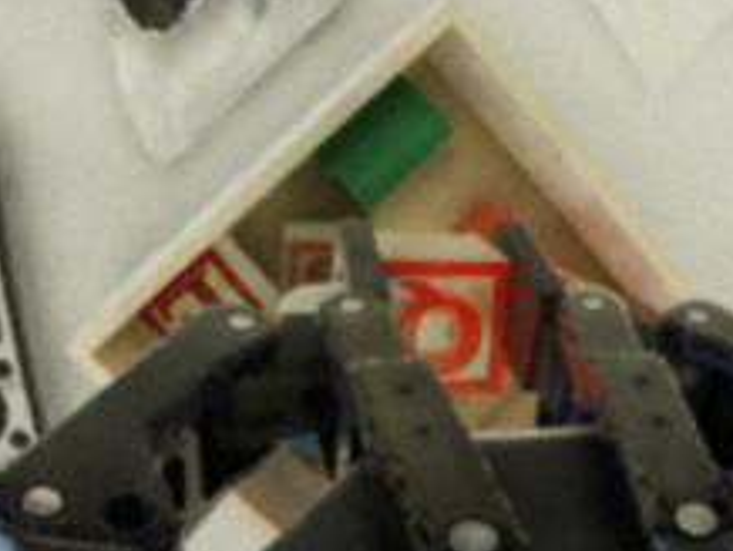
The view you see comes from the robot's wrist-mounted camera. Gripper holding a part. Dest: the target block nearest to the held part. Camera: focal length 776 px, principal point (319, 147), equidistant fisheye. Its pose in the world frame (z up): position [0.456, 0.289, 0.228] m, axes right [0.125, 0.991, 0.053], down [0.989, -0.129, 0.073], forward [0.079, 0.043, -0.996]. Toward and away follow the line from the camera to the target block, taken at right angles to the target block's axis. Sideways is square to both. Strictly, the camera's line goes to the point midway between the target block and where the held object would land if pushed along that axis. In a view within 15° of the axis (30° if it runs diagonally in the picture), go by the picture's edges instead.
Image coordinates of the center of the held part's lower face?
(414, 293)
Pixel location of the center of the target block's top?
(336, 291)
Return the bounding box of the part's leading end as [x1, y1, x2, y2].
[350, 231, 478, 352]
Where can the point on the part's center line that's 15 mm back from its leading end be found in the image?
(425, 310)
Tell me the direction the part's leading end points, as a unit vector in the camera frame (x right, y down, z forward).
[-0.05, -0.07, 1.00]
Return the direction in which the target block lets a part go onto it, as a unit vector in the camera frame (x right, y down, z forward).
[-0.05, -0.07, 1.00]
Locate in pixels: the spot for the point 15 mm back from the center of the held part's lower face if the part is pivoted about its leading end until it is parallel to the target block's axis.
(425, 310)
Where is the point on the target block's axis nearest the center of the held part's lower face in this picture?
(346, 326)
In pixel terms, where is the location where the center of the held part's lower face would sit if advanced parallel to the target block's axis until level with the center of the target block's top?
(393, 262)
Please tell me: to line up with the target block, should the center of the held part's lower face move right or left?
Left
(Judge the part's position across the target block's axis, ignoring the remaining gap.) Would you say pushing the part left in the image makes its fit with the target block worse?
No
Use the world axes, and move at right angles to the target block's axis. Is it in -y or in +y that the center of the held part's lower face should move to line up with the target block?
-y
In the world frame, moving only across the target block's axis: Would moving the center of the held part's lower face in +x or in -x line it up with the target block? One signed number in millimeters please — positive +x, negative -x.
+5.9
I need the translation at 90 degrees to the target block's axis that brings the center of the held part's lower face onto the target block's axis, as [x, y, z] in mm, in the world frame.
[5.9, -17.3, 0.0]
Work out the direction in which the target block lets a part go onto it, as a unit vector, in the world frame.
[0.00, 0.00, -1.00]
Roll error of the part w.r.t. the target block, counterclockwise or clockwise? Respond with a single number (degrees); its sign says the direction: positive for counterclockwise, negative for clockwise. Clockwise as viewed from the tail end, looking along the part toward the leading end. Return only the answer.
0
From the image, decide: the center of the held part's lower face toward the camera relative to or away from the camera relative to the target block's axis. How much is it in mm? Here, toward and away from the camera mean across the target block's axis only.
0.4 mm toward
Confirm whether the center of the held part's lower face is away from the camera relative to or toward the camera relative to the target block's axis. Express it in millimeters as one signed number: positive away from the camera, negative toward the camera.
-0.4
